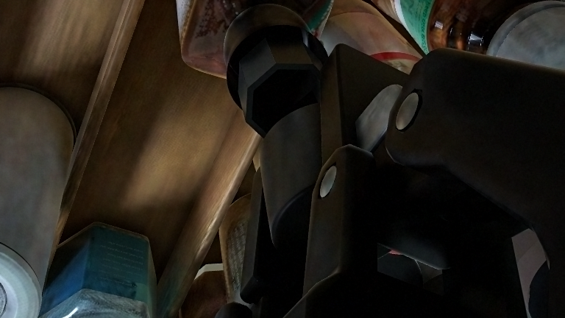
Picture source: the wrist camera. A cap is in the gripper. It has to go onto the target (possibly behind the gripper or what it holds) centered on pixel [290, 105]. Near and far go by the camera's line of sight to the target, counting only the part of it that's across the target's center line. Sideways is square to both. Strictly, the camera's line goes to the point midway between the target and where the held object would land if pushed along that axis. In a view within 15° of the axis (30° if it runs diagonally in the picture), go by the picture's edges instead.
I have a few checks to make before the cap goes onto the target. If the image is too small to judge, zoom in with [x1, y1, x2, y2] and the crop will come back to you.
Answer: [220, 20, 470, 270]
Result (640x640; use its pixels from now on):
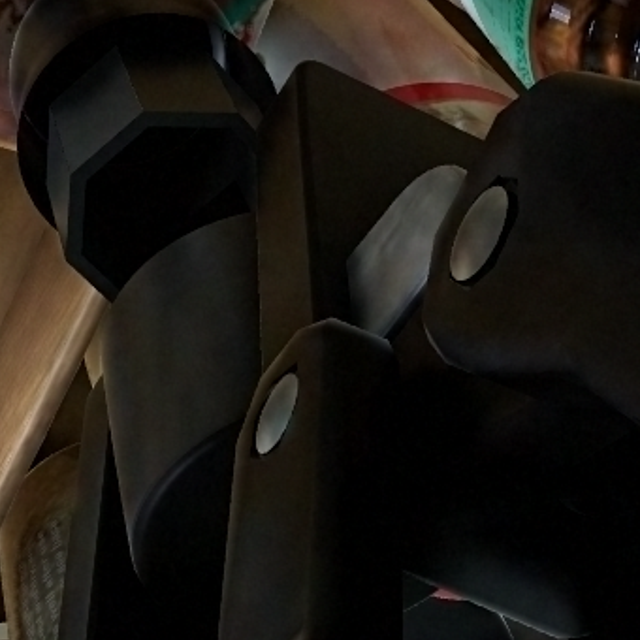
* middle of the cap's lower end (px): (263, 336)
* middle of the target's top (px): (180, 219)
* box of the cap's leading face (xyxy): [99, 207, 423, 449]
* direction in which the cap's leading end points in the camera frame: [-0.16, -0.69, 0.71]
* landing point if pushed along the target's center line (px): (214, 225)
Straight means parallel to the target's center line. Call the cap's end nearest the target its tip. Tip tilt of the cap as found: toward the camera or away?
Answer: As found, the tip is tilted 12° toward the camera.
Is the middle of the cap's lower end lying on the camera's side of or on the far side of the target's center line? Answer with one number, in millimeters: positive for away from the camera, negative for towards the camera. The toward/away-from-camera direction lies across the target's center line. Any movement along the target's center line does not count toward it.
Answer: +2
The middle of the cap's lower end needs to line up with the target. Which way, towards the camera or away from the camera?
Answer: towards
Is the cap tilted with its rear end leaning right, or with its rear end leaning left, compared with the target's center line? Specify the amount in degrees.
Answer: left, 4°
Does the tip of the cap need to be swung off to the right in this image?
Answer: No.
